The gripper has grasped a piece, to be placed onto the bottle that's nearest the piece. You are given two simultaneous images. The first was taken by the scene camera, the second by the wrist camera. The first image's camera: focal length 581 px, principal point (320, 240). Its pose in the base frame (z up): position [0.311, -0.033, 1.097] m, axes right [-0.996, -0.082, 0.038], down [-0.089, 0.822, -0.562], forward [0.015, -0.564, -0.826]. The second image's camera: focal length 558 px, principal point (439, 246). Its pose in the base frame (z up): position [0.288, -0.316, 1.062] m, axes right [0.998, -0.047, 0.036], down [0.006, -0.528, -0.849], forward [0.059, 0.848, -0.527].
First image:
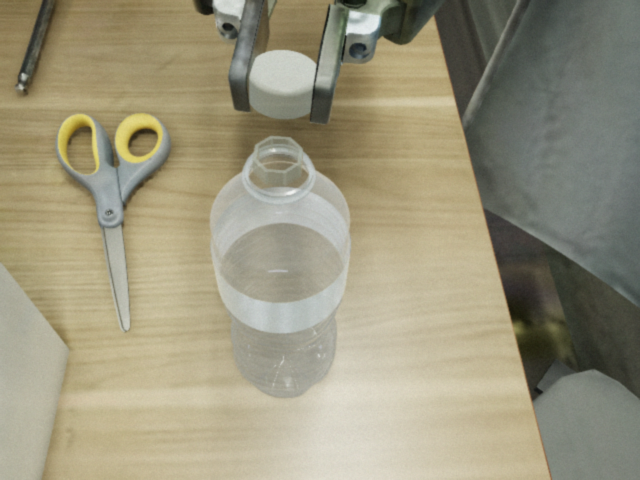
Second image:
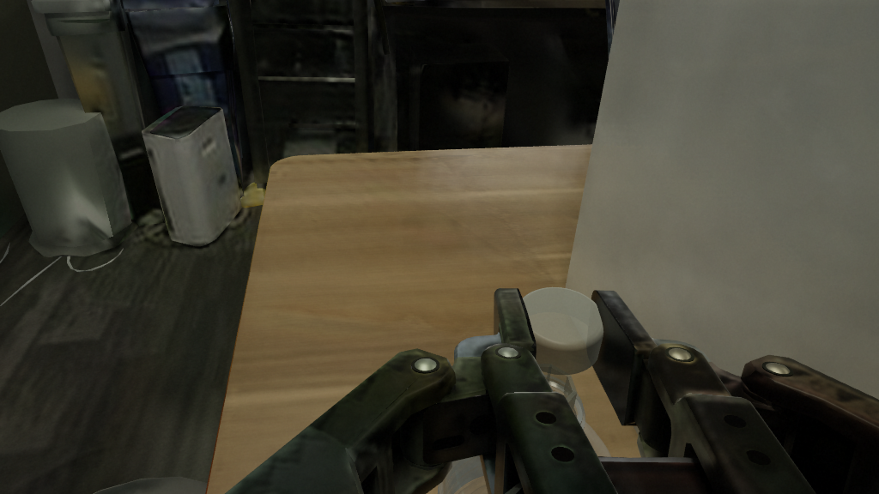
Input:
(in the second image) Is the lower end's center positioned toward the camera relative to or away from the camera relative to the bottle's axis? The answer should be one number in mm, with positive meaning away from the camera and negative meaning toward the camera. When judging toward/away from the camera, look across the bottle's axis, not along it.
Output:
-6
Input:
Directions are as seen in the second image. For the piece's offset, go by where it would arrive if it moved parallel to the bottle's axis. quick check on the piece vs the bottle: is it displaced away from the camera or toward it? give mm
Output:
toward the camera, 6 mm
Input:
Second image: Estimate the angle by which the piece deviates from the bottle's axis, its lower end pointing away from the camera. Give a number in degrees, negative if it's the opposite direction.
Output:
+5
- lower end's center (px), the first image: (283, 96)
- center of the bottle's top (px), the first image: (277, 154)
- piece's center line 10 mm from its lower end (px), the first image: (284, 72)
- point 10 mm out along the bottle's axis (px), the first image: (277, 135)
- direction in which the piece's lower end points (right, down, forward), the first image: [-0.09, 0.62, 0.78]
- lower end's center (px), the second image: (555, 341)
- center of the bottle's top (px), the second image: (545, 384)
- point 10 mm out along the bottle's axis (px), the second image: (550, 361)
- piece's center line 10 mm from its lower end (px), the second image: (560, 316)
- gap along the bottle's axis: 24 mm
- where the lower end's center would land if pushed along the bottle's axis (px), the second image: (545, 398)
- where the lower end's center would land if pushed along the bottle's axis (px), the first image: (283, 142)
